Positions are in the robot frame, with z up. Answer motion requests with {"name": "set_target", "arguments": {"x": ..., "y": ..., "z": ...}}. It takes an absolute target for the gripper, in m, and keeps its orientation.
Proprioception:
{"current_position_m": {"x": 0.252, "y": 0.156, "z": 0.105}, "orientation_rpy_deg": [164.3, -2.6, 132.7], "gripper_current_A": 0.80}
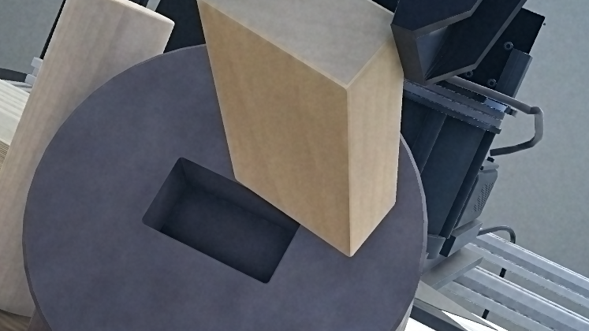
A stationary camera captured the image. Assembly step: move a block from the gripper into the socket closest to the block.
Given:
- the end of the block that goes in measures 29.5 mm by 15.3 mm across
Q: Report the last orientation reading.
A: [164.3, -2.6, 132.7]
